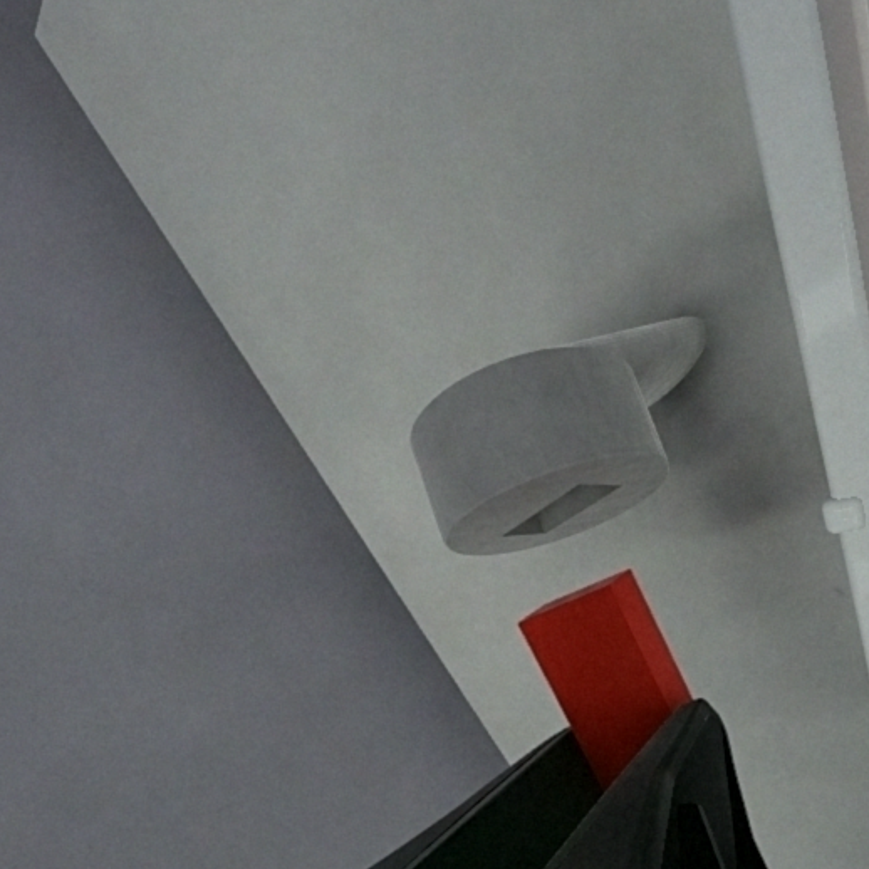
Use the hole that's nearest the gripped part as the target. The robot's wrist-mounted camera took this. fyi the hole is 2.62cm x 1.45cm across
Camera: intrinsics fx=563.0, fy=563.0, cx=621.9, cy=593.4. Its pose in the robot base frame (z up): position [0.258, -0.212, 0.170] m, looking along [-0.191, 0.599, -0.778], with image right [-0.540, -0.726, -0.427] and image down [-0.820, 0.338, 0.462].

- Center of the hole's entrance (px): (560, 511)
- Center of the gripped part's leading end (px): (573, 595)
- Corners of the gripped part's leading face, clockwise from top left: (515, 623), (544, 603), (631, 567), (609, 584)
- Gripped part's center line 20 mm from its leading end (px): (613, 674)
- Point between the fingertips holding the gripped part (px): (622, 715)
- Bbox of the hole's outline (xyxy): [500, 483, 623, 536]
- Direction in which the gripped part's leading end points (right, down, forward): [-0.43, -0.89, -0.14]
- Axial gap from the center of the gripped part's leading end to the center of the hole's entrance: 18.6 mm
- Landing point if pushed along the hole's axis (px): (545, 517)
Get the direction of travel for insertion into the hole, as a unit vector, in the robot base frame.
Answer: [0.93, 0.00, -0.36]
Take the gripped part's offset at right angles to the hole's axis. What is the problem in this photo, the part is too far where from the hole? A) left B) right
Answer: A
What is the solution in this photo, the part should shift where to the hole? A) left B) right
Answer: B
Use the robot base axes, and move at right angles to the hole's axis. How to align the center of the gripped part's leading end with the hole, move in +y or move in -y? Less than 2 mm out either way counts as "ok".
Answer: -y
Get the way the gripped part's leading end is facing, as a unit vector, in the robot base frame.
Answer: [0.99, -0.07, -0.12]
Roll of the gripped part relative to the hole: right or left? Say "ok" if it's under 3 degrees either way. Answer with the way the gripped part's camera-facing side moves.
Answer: Right
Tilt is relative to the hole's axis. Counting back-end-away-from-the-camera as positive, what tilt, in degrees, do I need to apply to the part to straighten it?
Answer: -14 degrees
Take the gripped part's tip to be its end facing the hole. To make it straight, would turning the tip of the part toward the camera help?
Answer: No
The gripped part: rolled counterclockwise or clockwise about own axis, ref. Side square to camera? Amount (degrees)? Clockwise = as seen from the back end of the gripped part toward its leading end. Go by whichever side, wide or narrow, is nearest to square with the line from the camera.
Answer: 31 degrees counterclockwise
